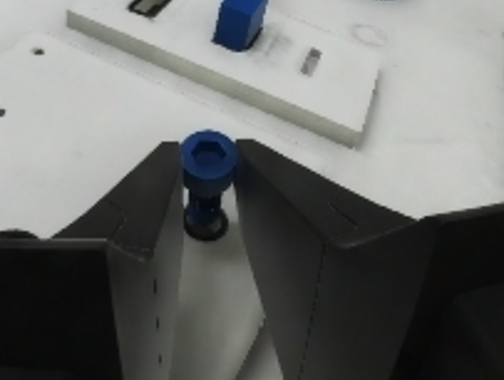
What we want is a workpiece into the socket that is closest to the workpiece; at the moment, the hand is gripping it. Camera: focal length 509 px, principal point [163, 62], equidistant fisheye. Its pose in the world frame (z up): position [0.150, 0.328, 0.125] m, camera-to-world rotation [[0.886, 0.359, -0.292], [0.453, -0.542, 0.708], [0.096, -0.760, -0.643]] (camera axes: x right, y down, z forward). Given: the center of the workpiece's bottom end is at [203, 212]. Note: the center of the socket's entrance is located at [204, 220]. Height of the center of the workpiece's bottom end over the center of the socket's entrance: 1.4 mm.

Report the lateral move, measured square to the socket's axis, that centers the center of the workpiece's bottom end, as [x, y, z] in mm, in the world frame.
[1.0, -1.3, 0.0]
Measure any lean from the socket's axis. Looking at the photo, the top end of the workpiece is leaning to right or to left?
left
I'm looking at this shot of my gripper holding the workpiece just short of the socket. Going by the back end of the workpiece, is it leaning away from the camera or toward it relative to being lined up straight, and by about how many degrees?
Toward the camera, 8°
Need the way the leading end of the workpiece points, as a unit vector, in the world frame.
[0.06, 0.16, -0.99]
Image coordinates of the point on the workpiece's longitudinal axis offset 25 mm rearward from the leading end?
[207, 160]
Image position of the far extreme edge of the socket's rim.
[208, 206]
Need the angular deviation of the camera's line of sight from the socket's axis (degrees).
33 degrees
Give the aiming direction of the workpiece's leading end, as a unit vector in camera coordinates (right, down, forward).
[0.03, 0.68, 0.73]
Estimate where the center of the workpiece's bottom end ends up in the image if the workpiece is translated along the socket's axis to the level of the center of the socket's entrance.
[202, 215]
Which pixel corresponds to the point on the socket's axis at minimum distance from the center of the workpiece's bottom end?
[205, 217]
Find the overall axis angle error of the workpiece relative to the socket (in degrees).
10 degrees
